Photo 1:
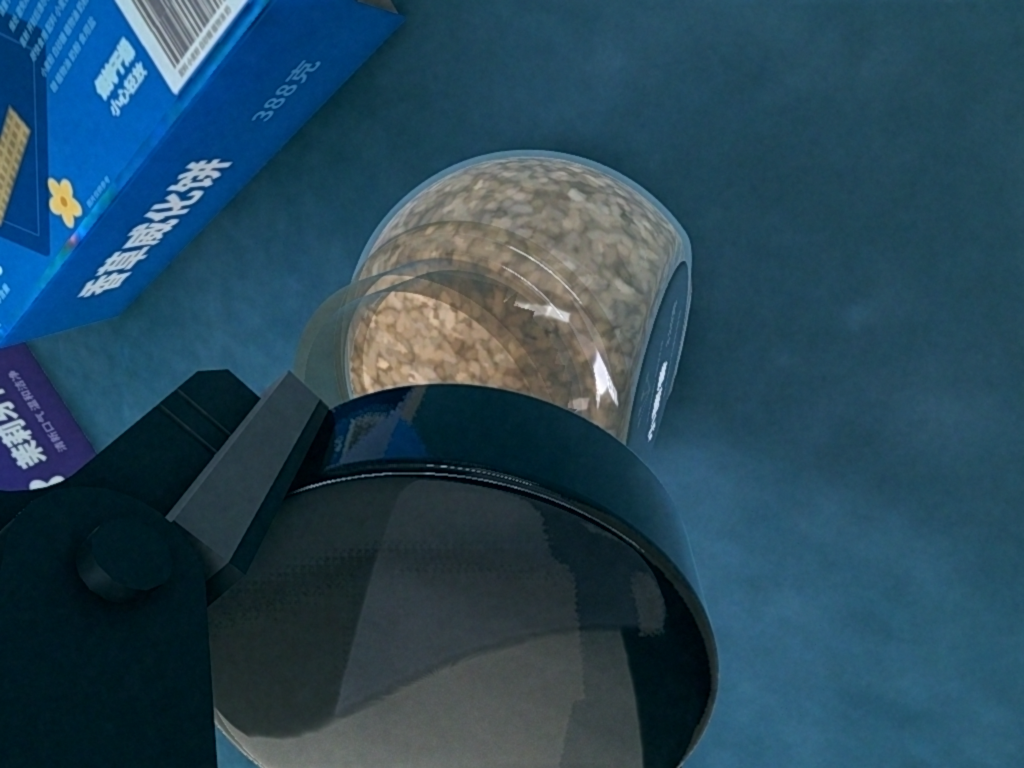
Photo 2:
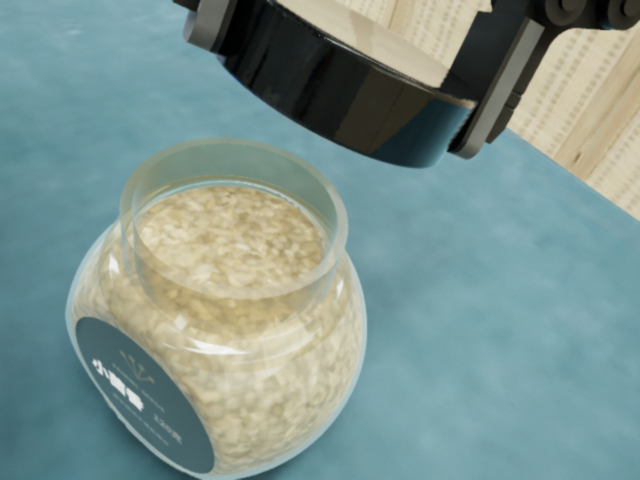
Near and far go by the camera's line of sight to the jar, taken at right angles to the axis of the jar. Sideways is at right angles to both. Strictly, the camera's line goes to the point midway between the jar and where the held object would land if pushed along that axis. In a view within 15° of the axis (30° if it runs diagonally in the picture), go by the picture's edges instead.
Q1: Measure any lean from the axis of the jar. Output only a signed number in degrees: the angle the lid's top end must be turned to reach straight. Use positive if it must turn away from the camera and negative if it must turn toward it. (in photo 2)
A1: -16
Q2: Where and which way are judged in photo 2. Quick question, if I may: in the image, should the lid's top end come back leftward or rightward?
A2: It should come back 14° leftward.
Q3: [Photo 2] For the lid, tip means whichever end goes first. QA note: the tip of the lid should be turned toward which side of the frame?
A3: Right
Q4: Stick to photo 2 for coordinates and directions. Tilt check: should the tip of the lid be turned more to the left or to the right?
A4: right
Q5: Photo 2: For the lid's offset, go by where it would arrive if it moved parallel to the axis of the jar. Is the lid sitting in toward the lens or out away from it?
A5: out
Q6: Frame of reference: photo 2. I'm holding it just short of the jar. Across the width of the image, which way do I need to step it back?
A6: To the left.
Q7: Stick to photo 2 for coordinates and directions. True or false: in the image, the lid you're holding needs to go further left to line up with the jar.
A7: True
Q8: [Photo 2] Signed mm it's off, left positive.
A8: -18 mm
